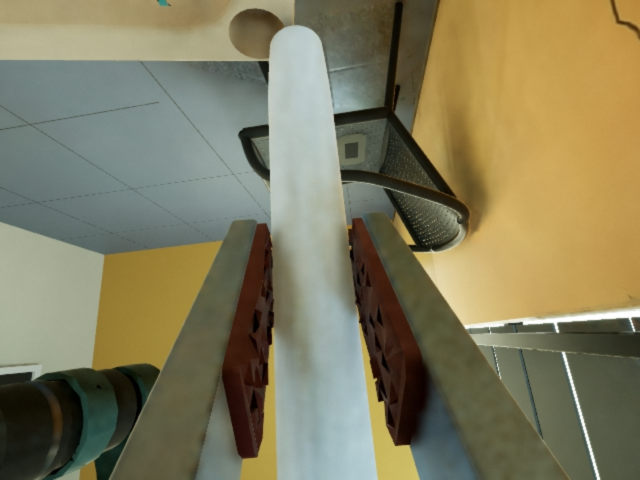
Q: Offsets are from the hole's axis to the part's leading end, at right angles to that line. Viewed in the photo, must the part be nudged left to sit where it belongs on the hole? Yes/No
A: Yes
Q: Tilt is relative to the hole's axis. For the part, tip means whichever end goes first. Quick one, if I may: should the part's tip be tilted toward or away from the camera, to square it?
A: Toward
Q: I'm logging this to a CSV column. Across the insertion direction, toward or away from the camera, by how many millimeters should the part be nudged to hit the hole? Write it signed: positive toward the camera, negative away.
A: 1
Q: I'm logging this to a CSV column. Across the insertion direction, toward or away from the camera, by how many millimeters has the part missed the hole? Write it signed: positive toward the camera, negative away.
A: -1
